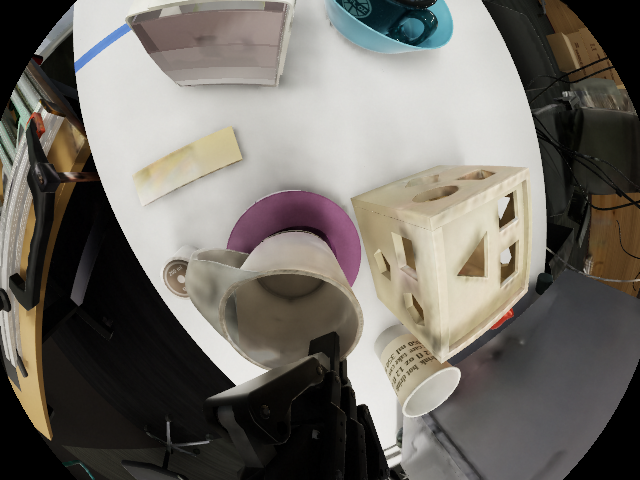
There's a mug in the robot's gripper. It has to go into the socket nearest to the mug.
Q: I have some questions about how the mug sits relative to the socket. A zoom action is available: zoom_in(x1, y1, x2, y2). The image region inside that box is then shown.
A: zoom_in(200, 180, 390, 370)
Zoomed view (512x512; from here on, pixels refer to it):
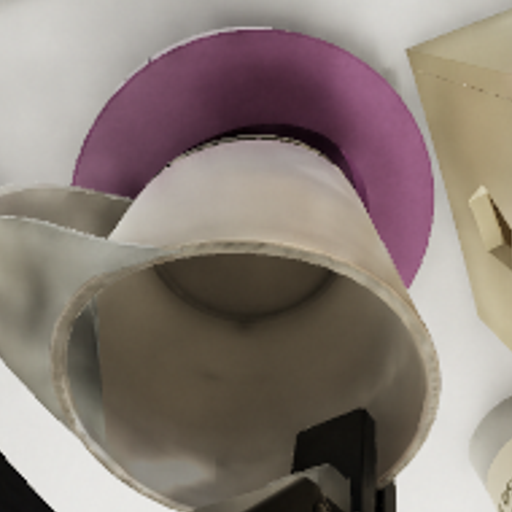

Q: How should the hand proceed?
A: Tilt the mug's back end 6° right, pivoting on its leading end. Move the mug 5.9 mm right and 2.0 mm to the far side. Then push it straight in.
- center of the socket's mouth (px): (258, 220)
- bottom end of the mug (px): (246, 231)
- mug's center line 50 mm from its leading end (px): (247, 291)
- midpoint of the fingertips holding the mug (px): (345, 438)
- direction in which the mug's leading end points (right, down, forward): [-0.12, -0.24, 0.96]

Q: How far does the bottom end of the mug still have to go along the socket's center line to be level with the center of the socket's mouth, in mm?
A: Unclear at this size: about 0 to 22 mm. A closer look would help.
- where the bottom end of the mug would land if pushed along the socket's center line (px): (242, 221)
